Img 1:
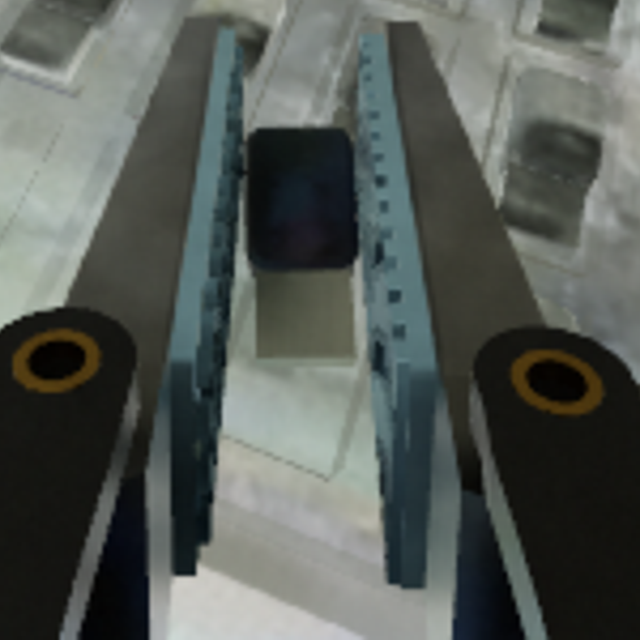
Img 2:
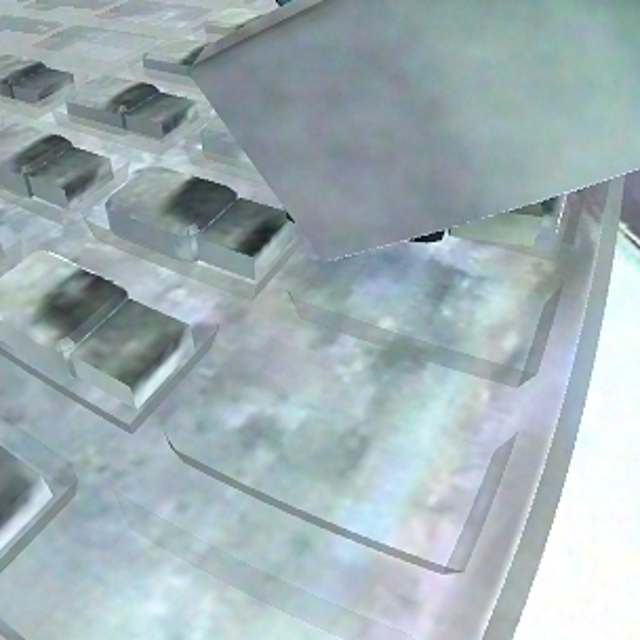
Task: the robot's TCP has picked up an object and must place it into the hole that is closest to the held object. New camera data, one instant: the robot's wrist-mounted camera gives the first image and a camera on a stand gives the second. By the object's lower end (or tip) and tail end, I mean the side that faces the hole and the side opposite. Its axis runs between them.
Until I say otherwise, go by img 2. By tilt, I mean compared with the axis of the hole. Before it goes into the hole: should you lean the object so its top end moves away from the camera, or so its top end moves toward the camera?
away
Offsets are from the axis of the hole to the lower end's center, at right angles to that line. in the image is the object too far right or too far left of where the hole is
too far left
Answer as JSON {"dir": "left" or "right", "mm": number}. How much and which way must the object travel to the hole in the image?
{"dir": "right", "mm": 3.8}
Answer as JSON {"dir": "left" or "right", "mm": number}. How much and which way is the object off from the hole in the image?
{"dir": "left", "mm": 3.8}
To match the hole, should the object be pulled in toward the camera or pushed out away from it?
Pushed out
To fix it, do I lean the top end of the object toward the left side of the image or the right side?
Left side
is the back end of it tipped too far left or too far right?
right
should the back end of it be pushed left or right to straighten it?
left
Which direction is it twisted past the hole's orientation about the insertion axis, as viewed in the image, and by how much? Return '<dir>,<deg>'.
counterclockwise,20
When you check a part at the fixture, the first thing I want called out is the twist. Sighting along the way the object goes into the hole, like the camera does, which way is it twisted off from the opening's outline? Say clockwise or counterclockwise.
counterclockwise
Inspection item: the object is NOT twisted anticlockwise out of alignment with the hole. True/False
False
